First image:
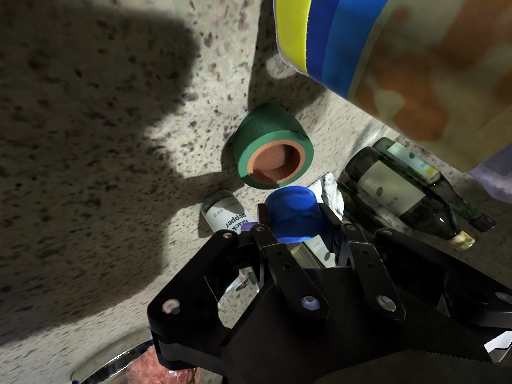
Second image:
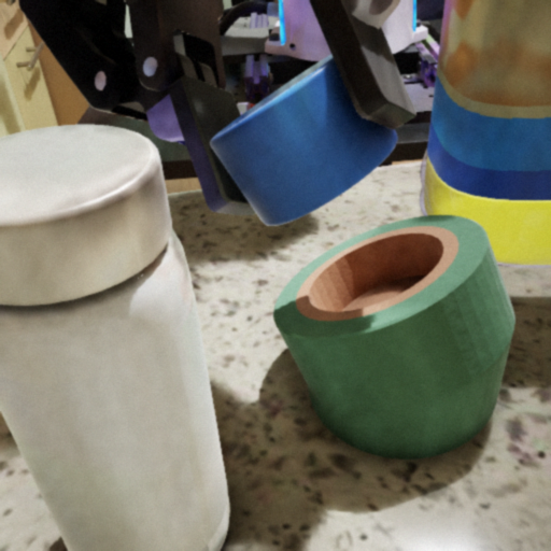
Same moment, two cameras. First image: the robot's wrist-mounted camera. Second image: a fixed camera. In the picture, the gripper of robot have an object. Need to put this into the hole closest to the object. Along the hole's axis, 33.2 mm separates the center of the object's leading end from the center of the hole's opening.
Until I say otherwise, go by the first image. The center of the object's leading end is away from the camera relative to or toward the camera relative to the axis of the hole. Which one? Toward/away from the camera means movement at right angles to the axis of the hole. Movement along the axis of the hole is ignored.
away
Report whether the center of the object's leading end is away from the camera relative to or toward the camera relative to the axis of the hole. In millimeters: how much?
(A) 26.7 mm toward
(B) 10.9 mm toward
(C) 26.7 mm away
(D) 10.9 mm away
D
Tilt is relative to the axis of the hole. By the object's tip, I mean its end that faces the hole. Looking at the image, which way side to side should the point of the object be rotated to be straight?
Left
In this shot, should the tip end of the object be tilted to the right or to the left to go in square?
It should be tilted to the left.
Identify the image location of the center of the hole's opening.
(276, 164)
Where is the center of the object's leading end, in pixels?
(289, 201)
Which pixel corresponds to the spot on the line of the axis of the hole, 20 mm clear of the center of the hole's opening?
(283, 181)
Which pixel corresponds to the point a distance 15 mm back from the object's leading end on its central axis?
(292, 217)
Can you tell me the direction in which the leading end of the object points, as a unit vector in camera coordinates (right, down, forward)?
[-0.06, -0.78, 0.62]
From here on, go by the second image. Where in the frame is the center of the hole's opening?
(373, 269)
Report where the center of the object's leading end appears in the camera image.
(330, 182)
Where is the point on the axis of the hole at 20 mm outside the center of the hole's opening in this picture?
(348, 212)
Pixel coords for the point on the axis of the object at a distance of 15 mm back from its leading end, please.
(299, 133)
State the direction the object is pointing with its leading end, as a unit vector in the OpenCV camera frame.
[0.55, 0.78, 0.29]
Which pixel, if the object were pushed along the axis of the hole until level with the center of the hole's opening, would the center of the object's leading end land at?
(376, 285)
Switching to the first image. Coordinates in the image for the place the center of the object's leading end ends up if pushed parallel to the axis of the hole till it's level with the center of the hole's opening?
(278, 172)
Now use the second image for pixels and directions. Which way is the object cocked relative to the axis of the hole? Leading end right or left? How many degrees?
8° right
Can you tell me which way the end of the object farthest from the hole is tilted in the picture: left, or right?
Left
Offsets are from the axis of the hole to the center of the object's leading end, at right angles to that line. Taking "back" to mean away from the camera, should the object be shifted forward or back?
back
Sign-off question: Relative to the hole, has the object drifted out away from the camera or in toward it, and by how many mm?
In toward the camera, 10.9 mm
